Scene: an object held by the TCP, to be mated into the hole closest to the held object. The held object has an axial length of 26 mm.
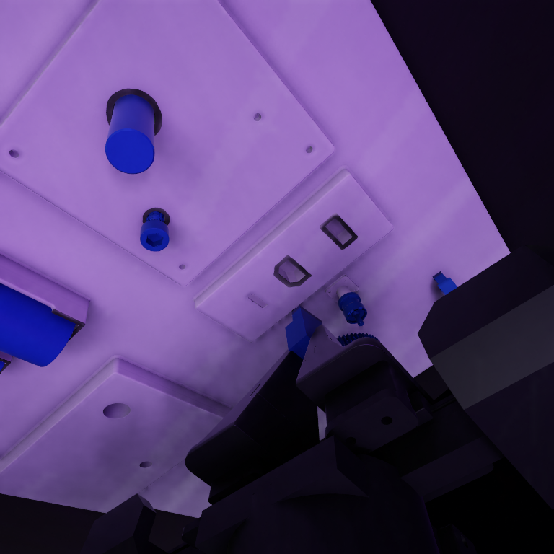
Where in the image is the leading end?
(305, 317)

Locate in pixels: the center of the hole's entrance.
(290, 273)

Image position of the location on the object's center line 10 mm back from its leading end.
(308, 330)

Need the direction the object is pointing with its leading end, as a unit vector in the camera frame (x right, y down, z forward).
[-0.08, -0.56, 0.83]

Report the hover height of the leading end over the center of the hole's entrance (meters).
0.0360

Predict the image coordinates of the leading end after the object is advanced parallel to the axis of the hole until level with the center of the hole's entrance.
(288, 276)

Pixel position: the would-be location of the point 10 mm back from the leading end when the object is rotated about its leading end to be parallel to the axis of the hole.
(311, 330)

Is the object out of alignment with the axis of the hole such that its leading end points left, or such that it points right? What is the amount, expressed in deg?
7° right

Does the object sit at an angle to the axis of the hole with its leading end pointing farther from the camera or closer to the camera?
Farther

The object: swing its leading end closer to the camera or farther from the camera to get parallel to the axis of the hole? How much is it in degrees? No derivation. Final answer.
7° closer

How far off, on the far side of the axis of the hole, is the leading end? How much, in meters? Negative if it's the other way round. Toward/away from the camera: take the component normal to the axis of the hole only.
0.0014

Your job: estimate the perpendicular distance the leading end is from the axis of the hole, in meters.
0.0025
